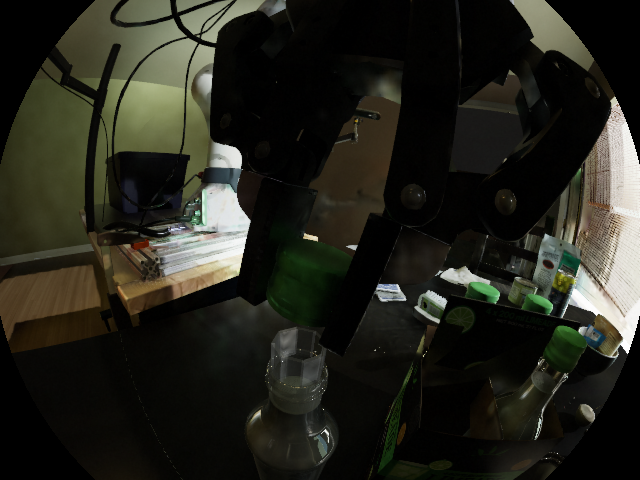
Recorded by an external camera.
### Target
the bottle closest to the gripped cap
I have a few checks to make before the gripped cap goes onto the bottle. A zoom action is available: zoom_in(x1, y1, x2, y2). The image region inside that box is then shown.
zoom_in(240, 240, 400, 400)
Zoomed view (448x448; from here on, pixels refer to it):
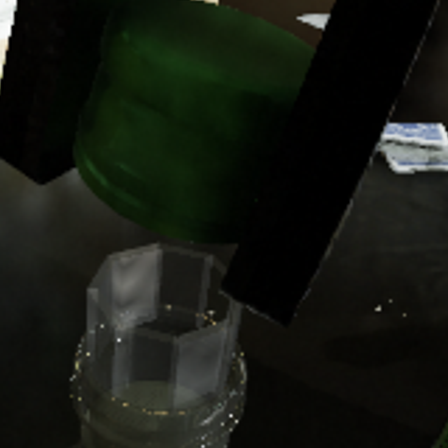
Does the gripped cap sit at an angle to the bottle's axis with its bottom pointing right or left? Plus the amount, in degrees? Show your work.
Bottom at (180, 175)
10 mm back along its center line: (207, 99)
If it were straight, that would be at (189, 95)
The difference has a component of 18.8 px right
At about 9.3 px/mm, that's 18.8 / 9.3 = 2.0 mm
Its tail end leans asin(2.0 / 10) = 12° that way, so its bottom points left
Final answer: 12° left
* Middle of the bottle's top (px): (167, 289)
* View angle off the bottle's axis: 50°
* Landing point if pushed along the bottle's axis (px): (169, 290)
